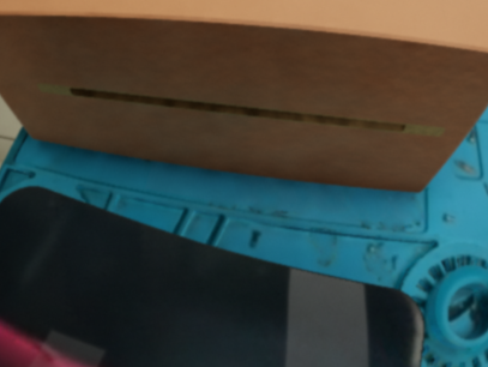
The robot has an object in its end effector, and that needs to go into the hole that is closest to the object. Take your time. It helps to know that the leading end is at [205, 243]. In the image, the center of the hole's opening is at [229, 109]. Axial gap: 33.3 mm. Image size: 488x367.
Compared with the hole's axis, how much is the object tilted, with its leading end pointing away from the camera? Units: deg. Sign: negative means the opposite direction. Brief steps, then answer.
If it were straight, the object would be seen about 74° from end-on
It's seen about 63° from end-on
Its rear end leans 74 - 63 = 11° closer to the camera, so its leading end points farther from the camera
Final answer: +11

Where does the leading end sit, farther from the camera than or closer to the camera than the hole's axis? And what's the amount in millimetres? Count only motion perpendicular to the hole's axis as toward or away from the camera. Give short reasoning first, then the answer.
Leading end at [205, 243], hole at [229, 109]
Gap along the axis ≈ 33.3 mm
Pushed straight in, it lands at [237, 91]
Its miss has a component of 18.9 px closer to the camera
Scale that way ≈ 2.7 px/mm
Offset = 18.9 / 2.7 = 7.0 mm
Final answer: closer, 7.0 mm

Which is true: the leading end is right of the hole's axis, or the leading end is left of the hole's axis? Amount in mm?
right, 0.9 mm

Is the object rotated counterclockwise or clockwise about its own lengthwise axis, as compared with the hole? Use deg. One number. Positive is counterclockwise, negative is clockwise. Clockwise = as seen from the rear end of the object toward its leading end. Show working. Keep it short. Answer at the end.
Across its leading end, its midline runs from [32, 183] to [410, 290]
Matched to the hole, that would run from [33, 185] to [411, 288]
So it's rolled about 1° clockwise
Final answer: -1

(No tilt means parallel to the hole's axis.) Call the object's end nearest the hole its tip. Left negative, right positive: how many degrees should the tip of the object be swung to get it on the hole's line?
-8°

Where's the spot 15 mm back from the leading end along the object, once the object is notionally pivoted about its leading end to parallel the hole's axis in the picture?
[184, 327]
